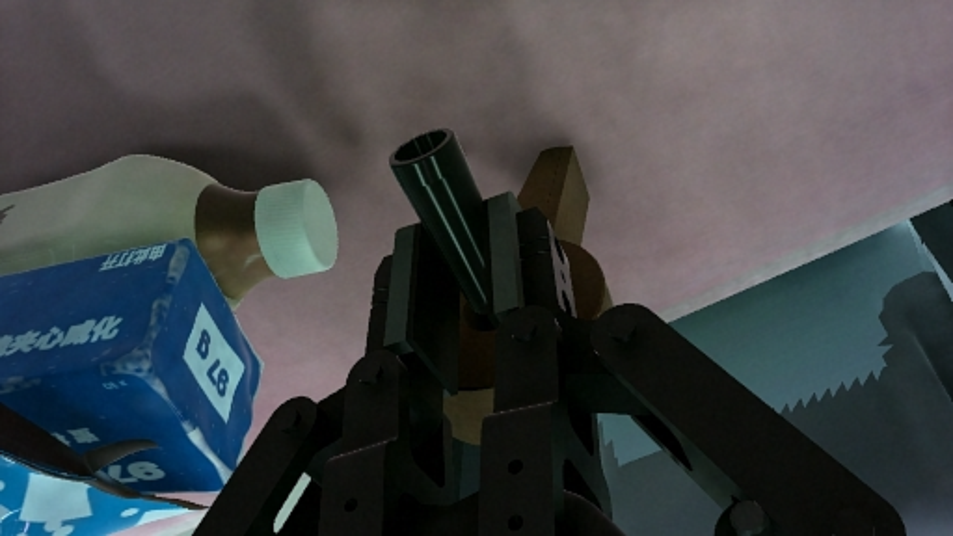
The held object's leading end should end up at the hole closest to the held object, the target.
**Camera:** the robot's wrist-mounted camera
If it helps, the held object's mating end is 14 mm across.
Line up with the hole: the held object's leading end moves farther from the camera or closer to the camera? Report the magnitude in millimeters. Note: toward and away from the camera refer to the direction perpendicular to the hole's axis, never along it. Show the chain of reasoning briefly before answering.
Leading end at (494, 298), hole at (496, 305)
Gap along the axis ≈ 12.7 mm
Pushed straight in, it lands at (510, 334)
Its miss has a component of 32.6 px closer to the camera
Scale that way ≈ 2.38 px/mm
Offset = 32.6 / 2.38 = 13.7 mm
Answer: farther, 13.7 mm

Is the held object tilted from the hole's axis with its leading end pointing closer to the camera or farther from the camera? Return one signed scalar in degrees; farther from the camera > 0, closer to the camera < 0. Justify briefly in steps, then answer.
If it were straight, the held object would be seen about 53° from end-on
It's seen about 59° from end-on
Its rear end leans 59 - 53 = 6° farther from the camera, so its leading end points closer to the camera
Answer: -6

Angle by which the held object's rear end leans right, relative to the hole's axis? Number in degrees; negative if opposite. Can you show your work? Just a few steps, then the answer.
Leading end at (494, 298)
30 mm back along its center line: (445, 196)
If it were straight, that would be at (450, 200)
The difference has a component of 3.7 px left
At about 4.43 px/mm, that's 3.7 / 4.43 = 0.8 mm
Its rear end leans asin(0.8 / 30) = 2° that way, so its leading end points right
Answer: -2

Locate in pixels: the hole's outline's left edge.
(462, 320)

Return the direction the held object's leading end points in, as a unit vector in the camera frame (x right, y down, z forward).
[0.39, 0.79, 0.48]

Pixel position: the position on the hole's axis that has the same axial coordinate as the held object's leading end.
(480, 269)
